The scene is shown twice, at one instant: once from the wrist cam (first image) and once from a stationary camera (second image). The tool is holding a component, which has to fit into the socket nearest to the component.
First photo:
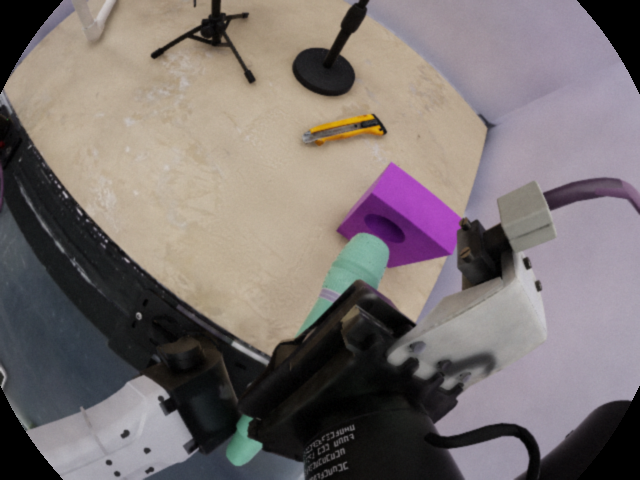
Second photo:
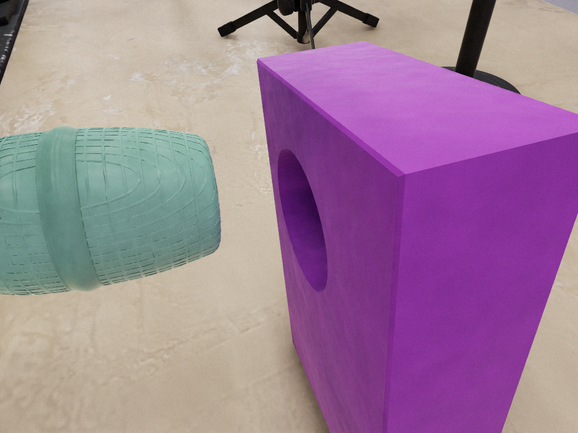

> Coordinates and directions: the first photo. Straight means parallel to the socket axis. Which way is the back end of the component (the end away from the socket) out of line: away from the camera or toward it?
Toward it
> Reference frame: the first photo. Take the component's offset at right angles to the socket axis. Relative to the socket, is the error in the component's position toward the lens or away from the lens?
Toward the lens
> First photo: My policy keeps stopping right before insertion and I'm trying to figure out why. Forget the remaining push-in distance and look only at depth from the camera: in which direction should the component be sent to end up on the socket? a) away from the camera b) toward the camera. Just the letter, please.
a
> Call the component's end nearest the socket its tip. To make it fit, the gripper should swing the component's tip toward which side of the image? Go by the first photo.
Right
